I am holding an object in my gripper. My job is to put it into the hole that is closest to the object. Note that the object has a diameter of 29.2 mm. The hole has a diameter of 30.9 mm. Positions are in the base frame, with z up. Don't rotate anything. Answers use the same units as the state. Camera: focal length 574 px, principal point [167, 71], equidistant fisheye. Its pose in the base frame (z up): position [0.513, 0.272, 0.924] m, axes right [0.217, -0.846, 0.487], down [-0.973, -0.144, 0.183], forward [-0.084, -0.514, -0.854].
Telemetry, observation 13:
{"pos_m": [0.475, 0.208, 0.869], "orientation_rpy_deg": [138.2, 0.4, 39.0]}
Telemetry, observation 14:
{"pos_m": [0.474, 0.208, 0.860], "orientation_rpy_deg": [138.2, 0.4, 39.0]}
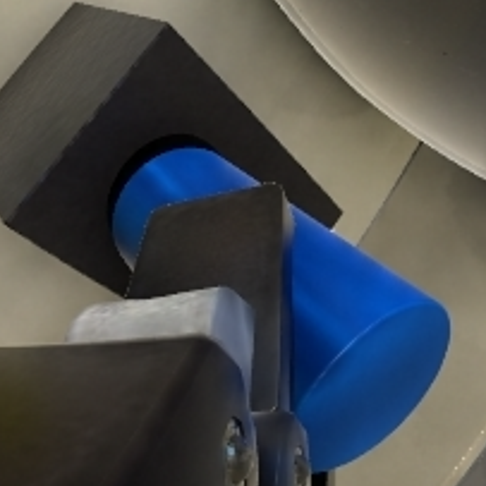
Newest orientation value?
[138.2, 0.4, 39.0]
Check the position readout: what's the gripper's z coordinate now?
0.860
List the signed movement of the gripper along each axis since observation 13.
[-0.001, 0.000, -0.009]
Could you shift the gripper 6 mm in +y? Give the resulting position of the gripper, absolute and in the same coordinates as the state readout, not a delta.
[0.474, 0.214, 0.860]
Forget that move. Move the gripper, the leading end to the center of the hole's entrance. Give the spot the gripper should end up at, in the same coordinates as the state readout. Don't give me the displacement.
[0.473, 0.205, 0.851]
